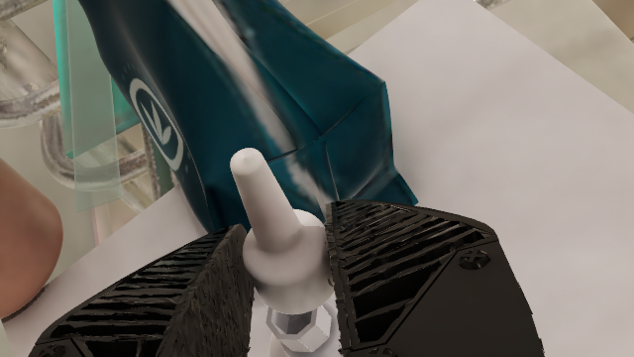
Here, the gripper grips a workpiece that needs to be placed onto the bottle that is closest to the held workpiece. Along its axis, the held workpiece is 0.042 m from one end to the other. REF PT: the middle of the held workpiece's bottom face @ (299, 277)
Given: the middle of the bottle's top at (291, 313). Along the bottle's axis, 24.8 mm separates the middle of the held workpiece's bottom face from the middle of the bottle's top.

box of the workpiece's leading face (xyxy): [257, 241, 341, 316]
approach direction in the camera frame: [0.32, 0.48, 0.81]
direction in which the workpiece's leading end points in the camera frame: [0.21, 0.61, 0.76]
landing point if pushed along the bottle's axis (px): (332, 313)
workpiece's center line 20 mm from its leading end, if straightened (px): (265, 241)
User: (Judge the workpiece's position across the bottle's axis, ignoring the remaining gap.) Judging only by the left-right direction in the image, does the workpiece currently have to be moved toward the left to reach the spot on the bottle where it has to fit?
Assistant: Yes
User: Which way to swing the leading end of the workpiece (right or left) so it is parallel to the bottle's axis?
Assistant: right
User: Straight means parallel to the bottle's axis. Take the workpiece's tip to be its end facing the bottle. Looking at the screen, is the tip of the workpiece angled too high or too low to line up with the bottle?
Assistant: Too low
